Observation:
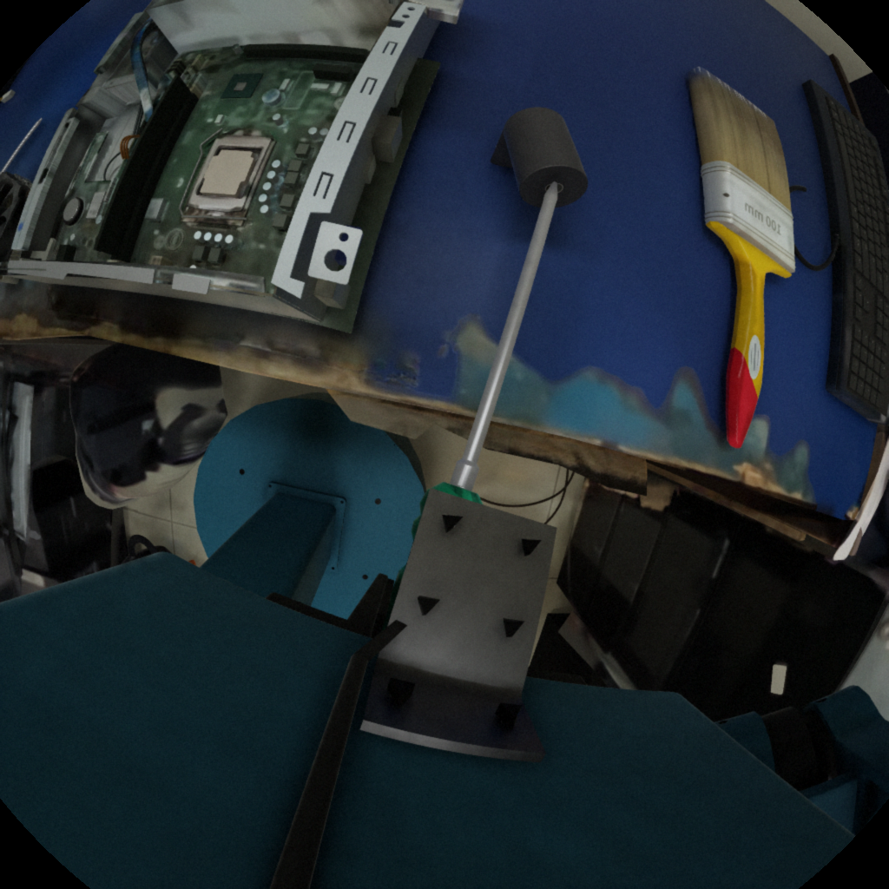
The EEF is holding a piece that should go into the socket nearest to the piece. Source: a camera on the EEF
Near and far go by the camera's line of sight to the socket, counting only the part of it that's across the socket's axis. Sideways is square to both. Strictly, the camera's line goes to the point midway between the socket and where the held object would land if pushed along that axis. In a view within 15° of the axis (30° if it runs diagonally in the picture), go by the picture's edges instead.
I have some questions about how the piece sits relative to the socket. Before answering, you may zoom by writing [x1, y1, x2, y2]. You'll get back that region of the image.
[530, 150, 630, 250]
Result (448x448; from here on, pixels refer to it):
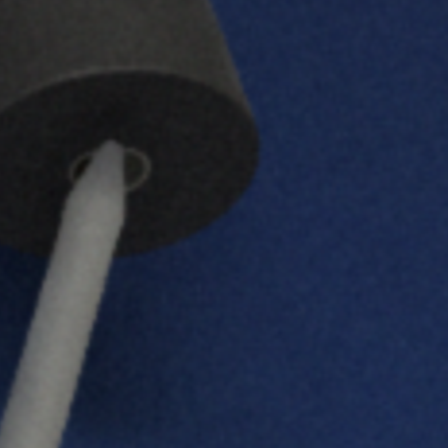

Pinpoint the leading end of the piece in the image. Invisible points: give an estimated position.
[113, 145]

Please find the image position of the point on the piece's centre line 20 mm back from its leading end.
[76, 268]

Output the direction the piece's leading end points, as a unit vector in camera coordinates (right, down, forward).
[0.32, -0.94, 0.06]

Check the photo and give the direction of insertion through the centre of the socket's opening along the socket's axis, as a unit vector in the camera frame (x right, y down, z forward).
[-0.09, -0.99, 0.07]

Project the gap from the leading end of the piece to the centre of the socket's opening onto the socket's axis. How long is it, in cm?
0.25 cm

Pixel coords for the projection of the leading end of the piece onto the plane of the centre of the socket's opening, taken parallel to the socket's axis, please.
[108, 128]

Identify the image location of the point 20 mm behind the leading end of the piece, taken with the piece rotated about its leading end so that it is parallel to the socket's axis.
[154, 283]

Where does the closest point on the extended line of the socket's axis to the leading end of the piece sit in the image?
[114, 187]

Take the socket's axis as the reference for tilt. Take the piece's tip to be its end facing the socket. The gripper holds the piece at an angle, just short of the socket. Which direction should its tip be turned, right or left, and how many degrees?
Left, 22 degrees

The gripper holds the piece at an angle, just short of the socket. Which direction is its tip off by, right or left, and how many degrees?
Right, 22 degrees

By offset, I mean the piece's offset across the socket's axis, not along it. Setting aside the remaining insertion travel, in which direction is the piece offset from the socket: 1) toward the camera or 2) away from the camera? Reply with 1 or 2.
1

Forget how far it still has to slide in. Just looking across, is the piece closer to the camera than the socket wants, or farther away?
closer
